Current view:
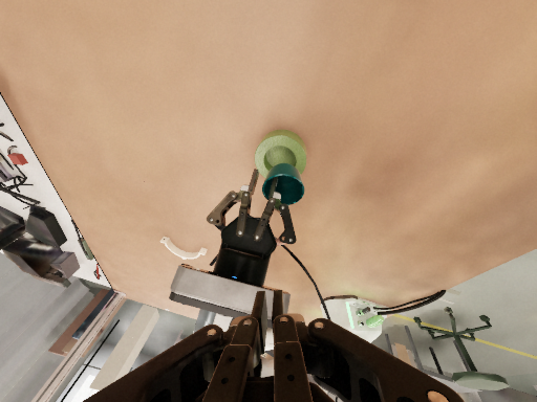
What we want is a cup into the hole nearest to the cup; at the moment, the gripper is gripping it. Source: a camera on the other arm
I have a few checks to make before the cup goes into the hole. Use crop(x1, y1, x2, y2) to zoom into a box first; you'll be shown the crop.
crop(240, 100, 350, 210)
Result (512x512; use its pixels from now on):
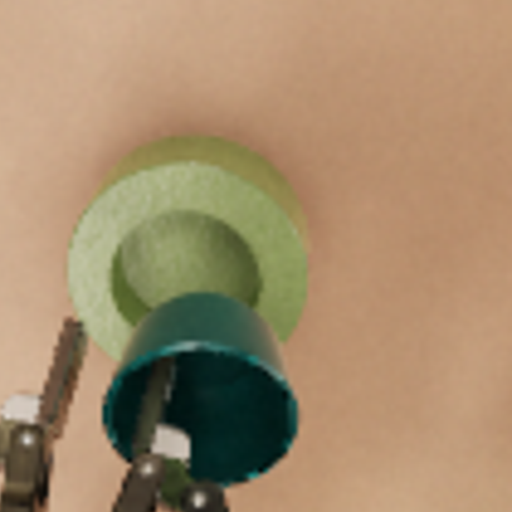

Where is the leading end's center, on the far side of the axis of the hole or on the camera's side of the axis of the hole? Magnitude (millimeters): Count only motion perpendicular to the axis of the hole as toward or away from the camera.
3 mm to the far side

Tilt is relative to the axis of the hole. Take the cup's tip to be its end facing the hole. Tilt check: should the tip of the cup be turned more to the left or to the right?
right

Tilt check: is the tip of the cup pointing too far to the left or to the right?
left

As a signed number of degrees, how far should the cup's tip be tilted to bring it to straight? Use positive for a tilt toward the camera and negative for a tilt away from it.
-6°

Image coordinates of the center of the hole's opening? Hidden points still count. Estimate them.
[184, 284]

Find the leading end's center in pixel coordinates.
[204, 341]

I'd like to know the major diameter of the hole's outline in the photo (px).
153

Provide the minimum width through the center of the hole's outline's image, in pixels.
138

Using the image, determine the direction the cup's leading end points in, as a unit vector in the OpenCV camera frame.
[0.09, -0.71, 0.70]

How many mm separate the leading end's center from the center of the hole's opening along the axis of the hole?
Can't tell exactly at this size: roughly 8 to 44 mm. A closer look would settle it.

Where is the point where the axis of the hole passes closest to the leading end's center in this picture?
[172, 327]

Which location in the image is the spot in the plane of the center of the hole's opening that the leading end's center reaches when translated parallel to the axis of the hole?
[213, 297]
